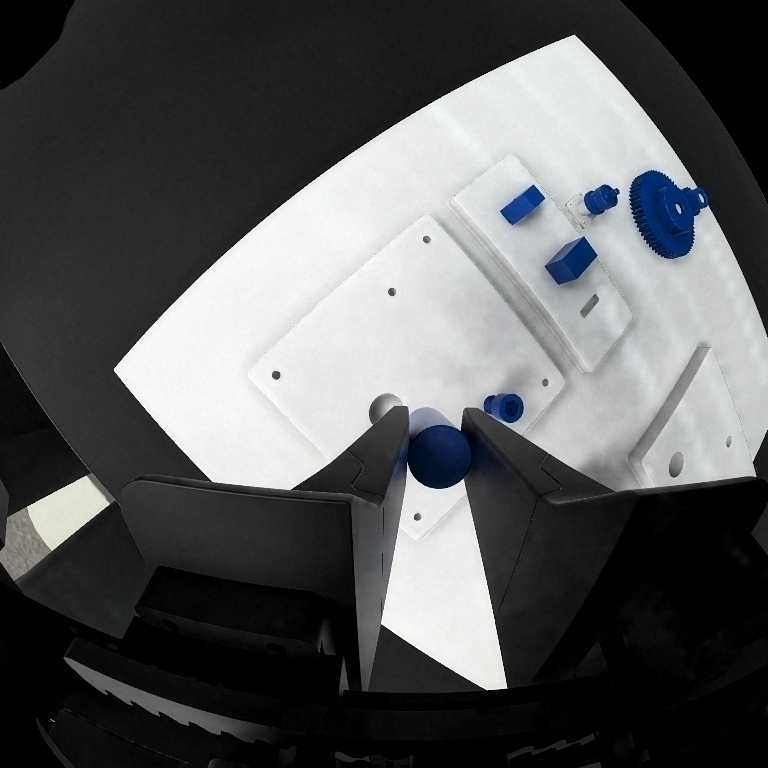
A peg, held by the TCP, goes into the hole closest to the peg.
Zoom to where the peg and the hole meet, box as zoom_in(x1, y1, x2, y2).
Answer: zoom_in(350, 310, 550, 510)
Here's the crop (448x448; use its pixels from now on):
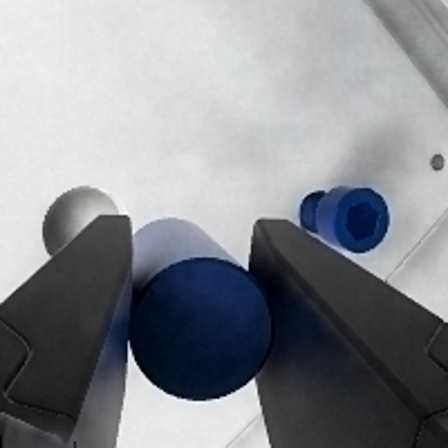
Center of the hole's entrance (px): (87, 230)
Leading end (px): (170, 266)
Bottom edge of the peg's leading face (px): (169, 315)
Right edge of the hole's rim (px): (130, 229)
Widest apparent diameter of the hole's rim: 89 px
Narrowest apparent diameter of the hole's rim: 86 px
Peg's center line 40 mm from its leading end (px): (194, 315)
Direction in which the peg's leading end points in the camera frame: [0.03, -0.03, 1.00]
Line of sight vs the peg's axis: 9.3°
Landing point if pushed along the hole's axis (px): (125, 243)
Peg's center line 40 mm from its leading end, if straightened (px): (264, 316)
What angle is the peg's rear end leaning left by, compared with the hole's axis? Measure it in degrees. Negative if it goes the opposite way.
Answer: 12.4
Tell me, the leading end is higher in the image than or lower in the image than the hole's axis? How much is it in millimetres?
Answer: Lower, 3 mm
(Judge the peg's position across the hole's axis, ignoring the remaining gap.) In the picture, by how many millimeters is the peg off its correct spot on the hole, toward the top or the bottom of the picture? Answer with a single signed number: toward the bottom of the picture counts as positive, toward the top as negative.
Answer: +3 mm
